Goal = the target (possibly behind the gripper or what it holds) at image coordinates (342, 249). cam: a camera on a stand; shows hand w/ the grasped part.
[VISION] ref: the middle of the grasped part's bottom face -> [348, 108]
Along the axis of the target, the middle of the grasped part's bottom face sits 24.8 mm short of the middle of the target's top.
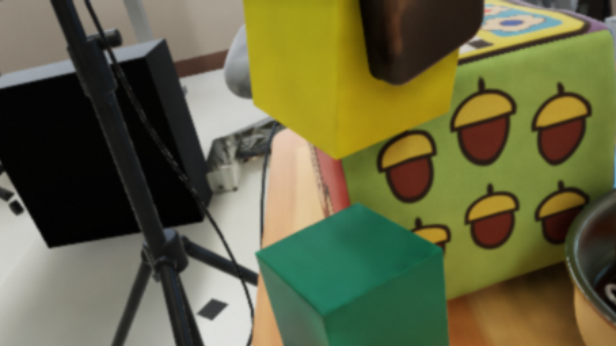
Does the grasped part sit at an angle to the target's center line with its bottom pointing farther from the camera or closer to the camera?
farther
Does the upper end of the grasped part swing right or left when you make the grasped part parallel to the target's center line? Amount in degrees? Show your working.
Bottom at [348, 108]
20 mm back along its center line: [351, 7]
If it were straight, that would be at [332, 6]
The difference has a component of 18.4 px right
At about 5.44 px/mm, that's 18.4 / 5.44 = 3.4 mm
Its upper end leans asin(3.4 / 20) = 10° that way, so its bottom points left
Answer: left, 10°
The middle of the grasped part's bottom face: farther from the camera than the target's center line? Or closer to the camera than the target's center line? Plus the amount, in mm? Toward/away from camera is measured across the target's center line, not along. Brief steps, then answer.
Bottom at [348, 108], target at [342, 249]
Gap along the axis ≈ 24.8 mm
Pushed straight on, it lands at [364, 209]
Its miss has a component of 35.6 px farther from the camera
Scale that way ≈ 2.35 px/mm
Offset = 35.6 / 2.35 = 15.1 mm
Answer: farther, 15.1 mm
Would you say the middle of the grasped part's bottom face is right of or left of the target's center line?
right
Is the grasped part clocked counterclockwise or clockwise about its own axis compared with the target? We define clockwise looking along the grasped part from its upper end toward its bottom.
counterclockwise
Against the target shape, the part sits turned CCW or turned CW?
CCW
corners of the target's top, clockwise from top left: [252, 251], [357, 200], [444, 247], [322, 316]
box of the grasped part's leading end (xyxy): [252, 68, 449, 160]
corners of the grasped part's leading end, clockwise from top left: [252, 104], [357, 68], [449, 112], [335, 160]
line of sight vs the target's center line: 56°
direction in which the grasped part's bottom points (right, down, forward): [0.04, 0.75, 0.66]
